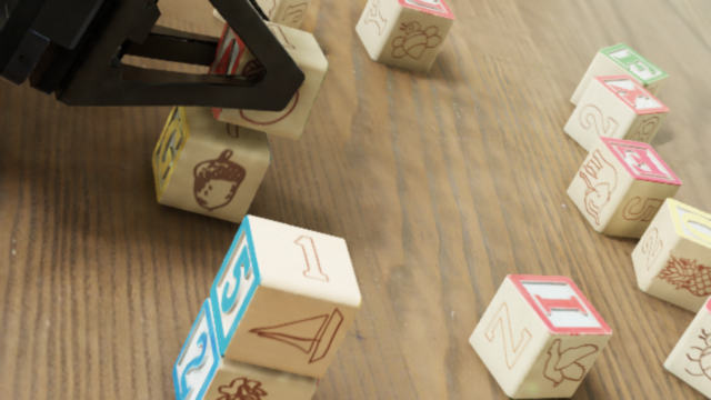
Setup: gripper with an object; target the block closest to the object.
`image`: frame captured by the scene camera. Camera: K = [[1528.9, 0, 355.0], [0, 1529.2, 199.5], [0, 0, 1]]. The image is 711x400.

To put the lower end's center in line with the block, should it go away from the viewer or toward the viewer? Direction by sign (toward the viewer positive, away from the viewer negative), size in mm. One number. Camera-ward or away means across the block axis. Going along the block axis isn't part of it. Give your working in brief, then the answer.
Lower end at (249, 114), block at (226, 122)
Gap along the axis ≈ 4.1 mm
Pushed straight on, it lands at (245, 123)
Its miss has a component of 7.2 px away from the viewer
Scale that way ≈ 1.36 px/mm
Offset = 7.2 / 1.36 = 5.3 mm
Final answer: +5.3
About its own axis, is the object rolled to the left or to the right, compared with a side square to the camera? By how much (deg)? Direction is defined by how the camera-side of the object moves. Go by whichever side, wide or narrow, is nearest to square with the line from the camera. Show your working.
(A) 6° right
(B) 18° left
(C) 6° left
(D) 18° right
Across its lower end, its midline runs from (208, 103) to (290, 124)
Square to the camera, that would run from (208, 98) to (290, 130)
So it's rolled about 18° to the right
Final answer: D
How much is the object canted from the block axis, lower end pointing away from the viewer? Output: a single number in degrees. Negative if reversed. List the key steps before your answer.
Lower end at (249, 114)
30 mm back along its center line: (279, 36)
If it were straight, that would be at (283, 41)
The difference has a component of 4.4 px away from the viewer
At about 1.23 px/mm, that's 4.4 / 1.23 = 3.6 mm
Its upper end leans asin(3.6 / 30) = 7° that way, so its lower end points toward the viewer
Final answer: -7
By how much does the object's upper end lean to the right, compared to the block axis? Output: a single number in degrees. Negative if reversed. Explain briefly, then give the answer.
Lower end at (249, 114)
30 mm back along its center line: (279, 36)
If it were straight, that would be at (283, 41)
The difference has a component of 5.3 px to the left
At about 2.99 px/mm, that's 5.3 / 2.99 = 1.8 mm
Its upper end leans asin(1.8 / 30) = 3° that way, so its lower end points to the right
Final answer: -3
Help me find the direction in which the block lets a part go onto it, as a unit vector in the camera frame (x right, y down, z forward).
[-0.40, 0.78, 0.48]
